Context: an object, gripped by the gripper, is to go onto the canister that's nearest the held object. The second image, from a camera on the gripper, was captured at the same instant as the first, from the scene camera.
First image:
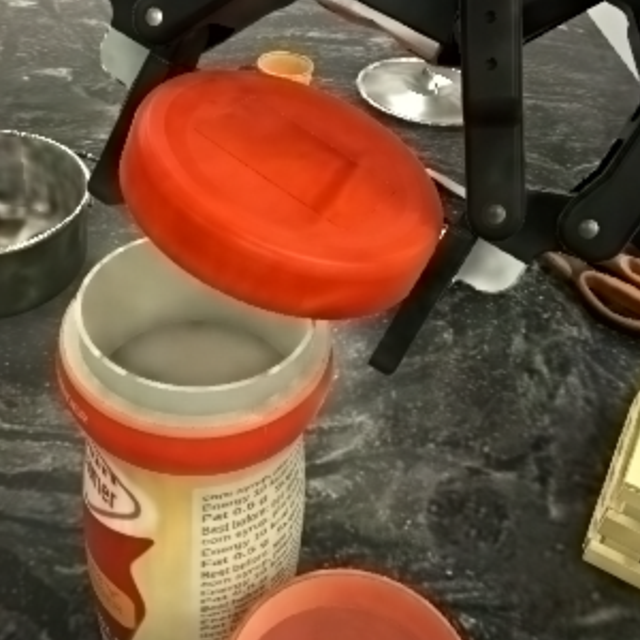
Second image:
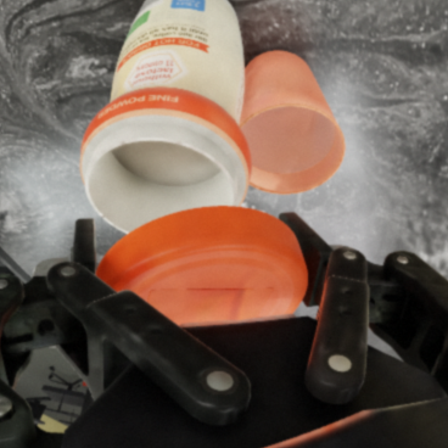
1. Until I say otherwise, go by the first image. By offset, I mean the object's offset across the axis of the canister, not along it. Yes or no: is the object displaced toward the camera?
Yes
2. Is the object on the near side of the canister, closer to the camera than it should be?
Yes
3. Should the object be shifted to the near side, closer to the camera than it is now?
No
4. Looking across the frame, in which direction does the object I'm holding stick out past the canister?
To the right.
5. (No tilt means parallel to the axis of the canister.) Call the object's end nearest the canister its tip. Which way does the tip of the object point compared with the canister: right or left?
Left
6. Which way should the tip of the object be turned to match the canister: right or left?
Right
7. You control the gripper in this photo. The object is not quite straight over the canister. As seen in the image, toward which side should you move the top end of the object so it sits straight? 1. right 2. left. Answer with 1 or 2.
2
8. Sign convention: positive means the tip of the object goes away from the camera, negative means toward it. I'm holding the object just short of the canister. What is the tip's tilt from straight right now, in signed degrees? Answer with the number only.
2
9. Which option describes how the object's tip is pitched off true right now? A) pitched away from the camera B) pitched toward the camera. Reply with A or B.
A
